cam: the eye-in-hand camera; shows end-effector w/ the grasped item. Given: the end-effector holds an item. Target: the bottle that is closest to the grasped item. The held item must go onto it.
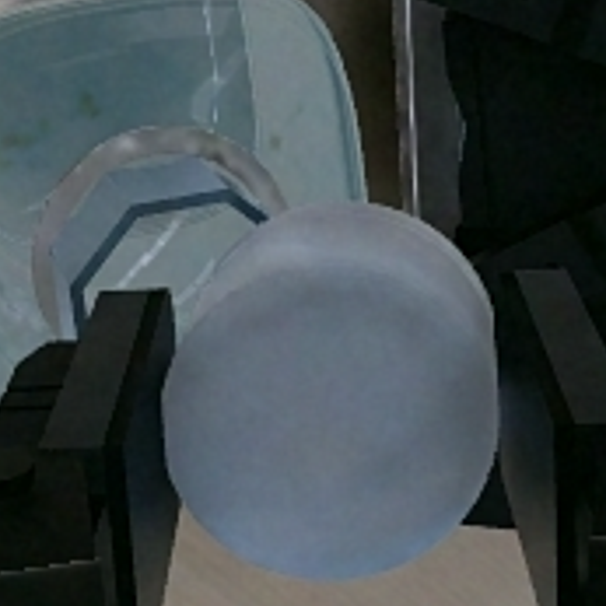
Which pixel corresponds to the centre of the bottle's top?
(196, 311)
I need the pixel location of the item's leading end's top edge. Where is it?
(343, 199)
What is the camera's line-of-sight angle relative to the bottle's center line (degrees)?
21 deg
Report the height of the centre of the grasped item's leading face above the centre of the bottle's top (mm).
9 mm
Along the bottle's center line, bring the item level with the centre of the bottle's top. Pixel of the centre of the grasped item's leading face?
(318, 323)
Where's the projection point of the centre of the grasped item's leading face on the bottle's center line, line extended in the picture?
(214, 336)
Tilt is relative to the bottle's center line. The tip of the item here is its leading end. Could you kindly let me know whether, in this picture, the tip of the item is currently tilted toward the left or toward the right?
The tip is tilted toward the right.
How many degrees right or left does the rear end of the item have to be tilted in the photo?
16° right.
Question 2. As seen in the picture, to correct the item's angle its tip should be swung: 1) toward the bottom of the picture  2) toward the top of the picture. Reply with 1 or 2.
1
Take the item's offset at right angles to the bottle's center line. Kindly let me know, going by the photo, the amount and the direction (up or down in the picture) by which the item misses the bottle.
Down, 2 mm
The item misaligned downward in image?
Yes
